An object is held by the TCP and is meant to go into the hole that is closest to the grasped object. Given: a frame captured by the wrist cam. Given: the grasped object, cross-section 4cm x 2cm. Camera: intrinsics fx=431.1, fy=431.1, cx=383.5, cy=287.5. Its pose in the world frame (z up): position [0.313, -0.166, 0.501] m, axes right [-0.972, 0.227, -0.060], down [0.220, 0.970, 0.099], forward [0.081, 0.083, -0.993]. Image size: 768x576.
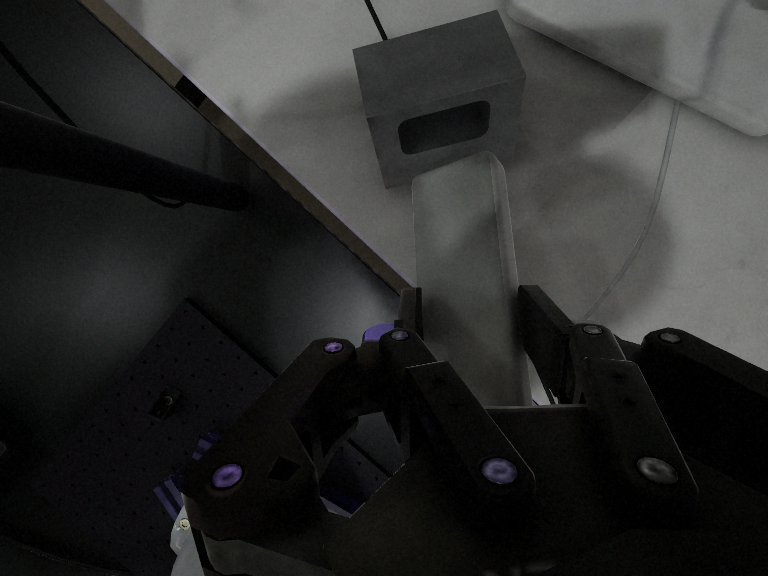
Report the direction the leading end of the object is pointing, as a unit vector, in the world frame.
[-0.16, -0.91, -0.38]

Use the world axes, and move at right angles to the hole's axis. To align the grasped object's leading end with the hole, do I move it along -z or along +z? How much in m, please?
0.0003 m -z

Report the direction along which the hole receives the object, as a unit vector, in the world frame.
[0.00, -0.87, -0.49]

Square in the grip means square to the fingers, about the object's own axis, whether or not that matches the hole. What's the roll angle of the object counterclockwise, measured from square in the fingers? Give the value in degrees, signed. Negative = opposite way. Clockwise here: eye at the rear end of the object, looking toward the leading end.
33

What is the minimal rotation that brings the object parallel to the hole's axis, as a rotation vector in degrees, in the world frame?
[7, -5, 8]

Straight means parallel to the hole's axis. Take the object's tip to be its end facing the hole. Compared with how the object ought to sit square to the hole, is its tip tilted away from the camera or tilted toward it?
Toward it

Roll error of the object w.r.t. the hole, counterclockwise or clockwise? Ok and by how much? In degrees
26° counterclockwise

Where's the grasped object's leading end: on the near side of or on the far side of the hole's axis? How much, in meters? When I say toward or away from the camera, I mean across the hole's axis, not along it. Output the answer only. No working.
0.0004 m to the near side

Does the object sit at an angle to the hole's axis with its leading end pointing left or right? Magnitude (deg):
10° right

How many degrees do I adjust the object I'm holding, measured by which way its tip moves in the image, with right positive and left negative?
-10°

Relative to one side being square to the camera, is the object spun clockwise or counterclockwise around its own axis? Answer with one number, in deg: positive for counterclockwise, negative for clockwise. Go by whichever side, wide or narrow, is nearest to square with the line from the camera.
23
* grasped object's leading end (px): (456, 169)
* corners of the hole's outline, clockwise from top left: (396, 122), (491, 97), (488, 135), (402, 156)
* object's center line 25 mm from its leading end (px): (460, 220)
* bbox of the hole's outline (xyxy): [396, 97, 491, 156]
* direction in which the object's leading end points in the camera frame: [-0.03, -0.96, 0.28]
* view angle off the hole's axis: 48°
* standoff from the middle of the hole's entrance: 0.0251 m
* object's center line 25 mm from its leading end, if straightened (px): (470, 215)
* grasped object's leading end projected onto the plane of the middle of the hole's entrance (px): (443, 128)
